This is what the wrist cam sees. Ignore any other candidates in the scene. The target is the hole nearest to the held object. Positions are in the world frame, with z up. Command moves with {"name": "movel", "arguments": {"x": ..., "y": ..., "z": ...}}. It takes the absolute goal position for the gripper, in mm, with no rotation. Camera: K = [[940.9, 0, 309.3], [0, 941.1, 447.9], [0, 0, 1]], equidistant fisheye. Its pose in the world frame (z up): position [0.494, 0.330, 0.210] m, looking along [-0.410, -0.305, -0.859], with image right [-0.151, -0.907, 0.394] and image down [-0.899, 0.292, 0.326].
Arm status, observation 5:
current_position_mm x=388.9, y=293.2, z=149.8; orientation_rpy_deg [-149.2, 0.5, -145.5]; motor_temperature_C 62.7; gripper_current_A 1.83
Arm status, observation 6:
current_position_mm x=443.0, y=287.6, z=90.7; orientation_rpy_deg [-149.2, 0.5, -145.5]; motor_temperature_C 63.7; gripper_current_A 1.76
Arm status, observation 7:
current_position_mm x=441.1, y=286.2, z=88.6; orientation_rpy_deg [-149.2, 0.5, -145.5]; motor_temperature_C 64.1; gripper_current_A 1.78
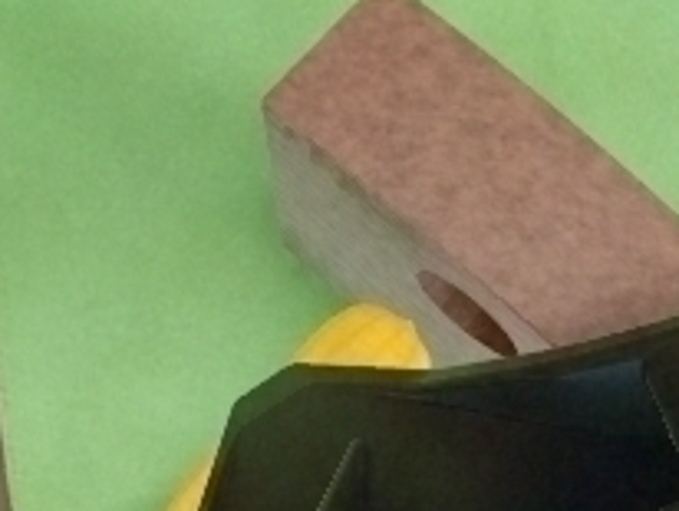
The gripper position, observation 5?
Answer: x=388.9, y=293.2, z=149.8
